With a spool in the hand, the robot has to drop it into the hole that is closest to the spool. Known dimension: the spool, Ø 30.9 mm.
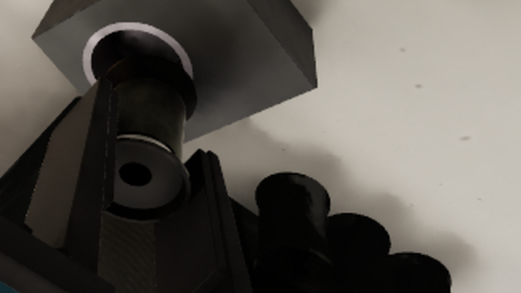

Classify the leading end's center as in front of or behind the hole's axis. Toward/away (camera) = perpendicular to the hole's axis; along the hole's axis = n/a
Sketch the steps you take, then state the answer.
Leading end at (149, 93), hole at (136, 69)
Gap along the axis ≈ 4.8 mm
Pushed straight in, it lands at (152, 83)
Its miss has a component of 8.5 px away from the viewer
Scale that way ≈ 2.34 px/mm
Offset = 8.5 / 2.34 = 3.6 mm
Answer: Behind
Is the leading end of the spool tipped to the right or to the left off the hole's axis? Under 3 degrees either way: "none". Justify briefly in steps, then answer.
Leading end at (149, 93)
30 mm back along its center line: (135, 171)
If it were straight, that would be at (128, 169)
The difference has a component of 7.5 px to the right
At about 3.63 px/mm, that's 7.5 / 3.63 = 2.1 mm
Its tail end leans asin(2.1 / 30) = 4° that way, so its leading end points to the left
Answer: Left
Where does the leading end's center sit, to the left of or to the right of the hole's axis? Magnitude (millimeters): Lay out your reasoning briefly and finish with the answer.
Leading end at (149, 93), hole at (136, 69)
Gap along the axis ≈ 4.8 mm
Pushed straight in, it lands at (152, 83)
Its miss has a component of 18.6 px to the right
Scale that way ≈ 3.04 px/mm
Offset = 18.6 / 3.04 = 6.1 mm
Answer: Right, 6.1 mm
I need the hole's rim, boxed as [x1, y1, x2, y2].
[90, 29, 184, 106]
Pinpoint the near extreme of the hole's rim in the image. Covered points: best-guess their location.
(147, 32)
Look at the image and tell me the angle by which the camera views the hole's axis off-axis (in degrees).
42 degrees
